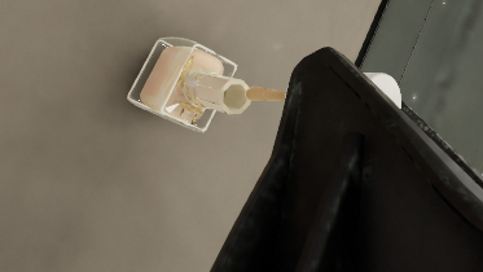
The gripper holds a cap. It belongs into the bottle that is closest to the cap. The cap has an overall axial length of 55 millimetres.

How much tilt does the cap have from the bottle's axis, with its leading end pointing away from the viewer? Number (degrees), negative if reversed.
-7

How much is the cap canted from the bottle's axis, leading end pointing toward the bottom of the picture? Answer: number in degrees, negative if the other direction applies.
6

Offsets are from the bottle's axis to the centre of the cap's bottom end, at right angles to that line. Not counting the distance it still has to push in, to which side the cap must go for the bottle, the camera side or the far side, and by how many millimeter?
To the camera side, 2.5 mm.

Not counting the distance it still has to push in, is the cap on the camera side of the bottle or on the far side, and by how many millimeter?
On the far side, 2.5 mm.
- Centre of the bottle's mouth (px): [235, 97]
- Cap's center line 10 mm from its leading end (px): [267, 94]
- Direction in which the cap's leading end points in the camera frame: [-0.75, -0.02, 0.66]
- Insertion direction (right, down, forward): [-0.64, -0.08, 0.77]
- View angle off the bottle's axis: 27 deg
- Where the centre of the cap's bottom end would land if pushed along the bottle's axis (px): [244, 92]
